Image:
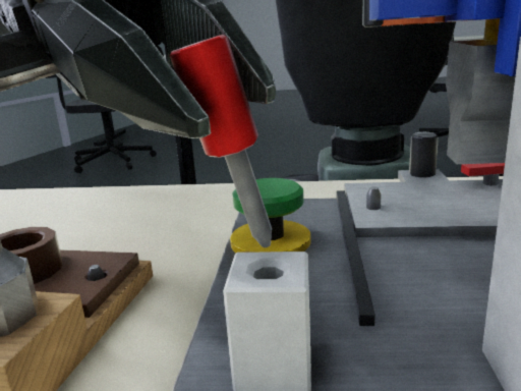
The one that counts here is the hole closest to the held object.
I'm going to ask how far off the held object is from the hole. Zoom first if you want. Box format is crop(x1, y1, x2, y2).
crop(190, 140, 340, 290)
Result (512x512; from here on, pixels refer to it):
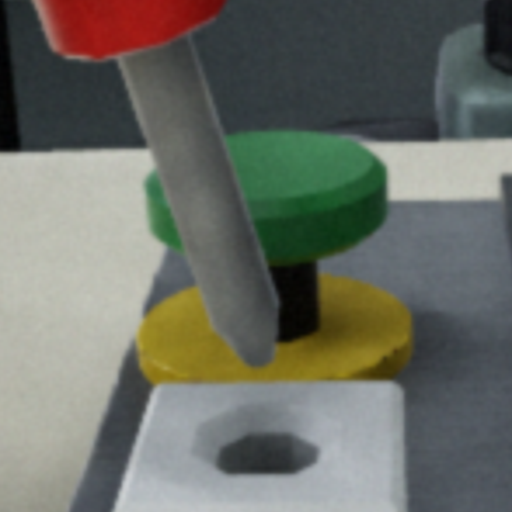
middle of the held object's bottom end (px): (262, 362)
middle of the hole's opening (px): (266, 438)
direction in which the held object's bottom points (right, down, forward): [0.30, 0.89, 0.35]
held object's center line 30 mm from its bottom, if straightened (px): (242, 43)
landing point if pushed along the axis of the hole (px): (264, 407)

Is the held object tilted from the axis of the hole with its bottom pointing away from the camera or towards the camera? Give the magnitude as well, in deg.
away, 2 deg

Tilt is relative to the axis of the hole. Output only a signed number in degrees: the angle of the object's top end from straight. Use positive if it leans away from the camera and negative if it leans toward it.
-2

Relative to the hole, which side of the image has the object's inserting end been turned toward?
Right

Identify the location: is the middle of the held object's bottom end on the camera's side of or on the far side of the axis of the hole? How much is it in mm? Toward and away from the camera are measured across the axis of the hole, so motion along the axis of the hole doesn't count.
far side, 6.0 mm

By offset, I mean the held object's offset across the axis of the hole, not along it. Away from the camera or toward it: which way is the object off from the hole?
away
